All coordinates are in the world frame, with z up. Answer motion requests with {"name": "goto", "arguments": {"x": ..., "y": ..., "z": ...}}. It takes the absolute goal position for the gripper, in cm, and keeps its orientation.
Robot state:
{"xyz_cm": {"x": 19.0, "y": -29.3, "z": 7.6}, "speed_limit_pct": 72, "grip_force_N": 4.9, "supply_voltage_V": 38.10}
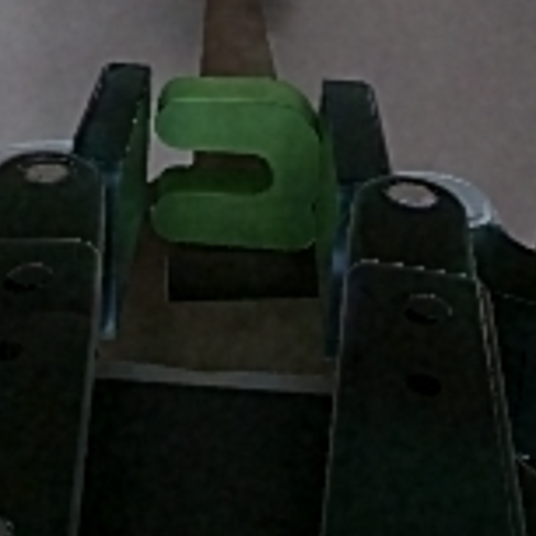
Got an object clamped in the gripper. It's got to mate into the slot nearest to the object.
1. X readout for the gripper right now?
19.0
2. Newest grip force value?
4.9 N
